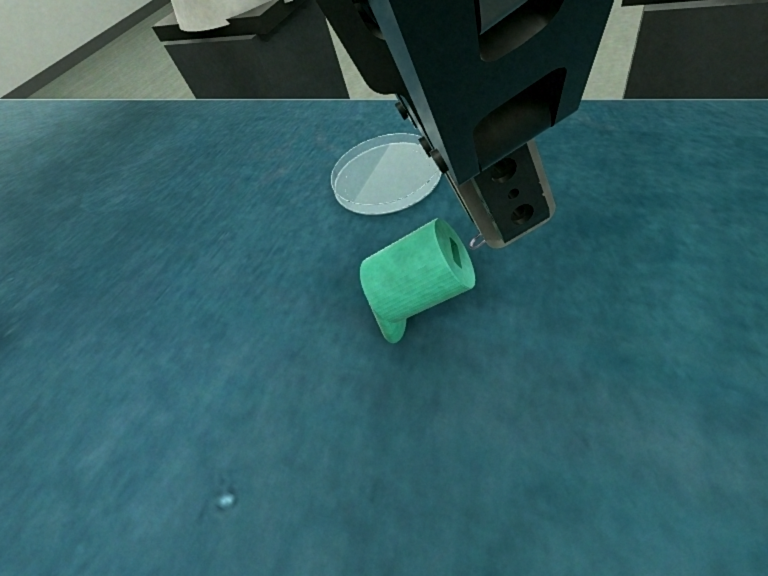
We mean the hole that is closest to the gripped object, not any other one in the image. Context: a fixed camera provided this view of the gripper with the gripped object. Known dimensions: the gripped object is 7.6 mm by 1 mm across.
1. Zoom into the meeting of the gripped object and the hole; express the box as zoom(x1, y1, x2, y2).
zoom(430, 210, 530, 310)
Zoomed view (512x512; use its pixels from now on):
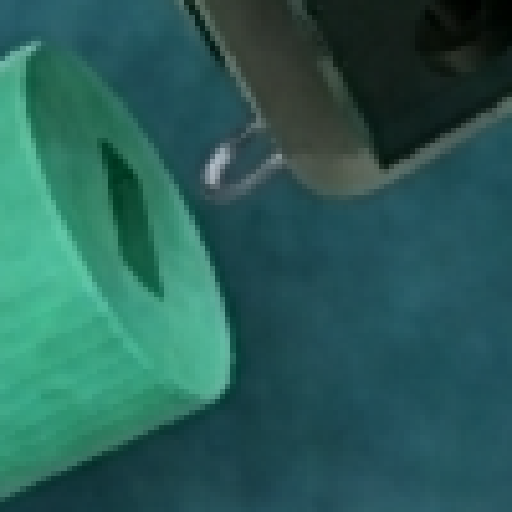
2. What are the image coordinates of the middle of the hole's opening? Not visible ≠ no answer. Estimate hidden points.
(131, 218)
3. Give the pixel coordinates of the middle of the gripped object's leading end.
(202, 194)
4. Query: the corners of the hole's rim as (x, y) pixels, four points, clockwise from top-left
(97, 131), (140, 176), (166, 308), (122, 263)
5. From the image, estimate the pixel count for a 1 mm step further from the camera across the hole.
4.3
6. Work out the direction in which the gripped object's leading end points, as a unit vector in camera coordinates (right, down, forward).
[-0.72, 0.60, 0.35]
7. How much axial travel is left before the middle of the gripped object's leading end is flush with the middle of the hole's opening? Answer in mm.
6.4 mm
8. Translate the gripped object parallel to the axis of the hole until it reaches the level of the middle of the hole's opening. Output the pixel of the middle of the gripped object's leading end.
(117, 237)
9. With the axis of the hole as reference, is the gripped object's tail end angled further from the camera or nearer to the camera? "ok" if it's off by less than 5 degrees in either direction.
Further
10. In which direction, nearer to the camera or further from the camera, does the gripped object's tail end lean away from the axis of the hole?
Further
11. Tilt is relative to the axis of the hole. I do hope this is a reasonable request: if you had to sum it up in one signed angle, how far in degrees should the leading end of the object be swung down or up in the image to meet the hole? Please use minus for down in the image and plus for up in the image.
+12°
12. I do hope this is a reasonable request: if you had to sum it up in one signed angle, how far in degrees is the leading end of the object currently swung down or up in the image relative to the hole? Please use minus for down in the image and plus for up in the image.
-12°
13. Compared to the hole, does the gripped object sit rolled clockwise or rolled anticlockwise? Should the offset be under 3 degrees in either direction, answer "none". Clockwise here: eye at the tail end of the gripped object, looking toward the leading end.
Clockwise
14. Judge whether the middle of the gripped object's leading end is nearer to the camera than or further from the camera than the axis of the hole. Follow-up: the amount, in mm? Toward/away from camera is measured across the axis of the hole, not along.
4.6 mm nearer
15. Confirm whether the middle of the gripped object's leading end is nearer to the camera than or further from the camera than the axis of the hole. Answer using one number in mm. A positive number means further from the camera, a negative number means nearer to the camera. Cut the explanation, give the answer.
-4.6
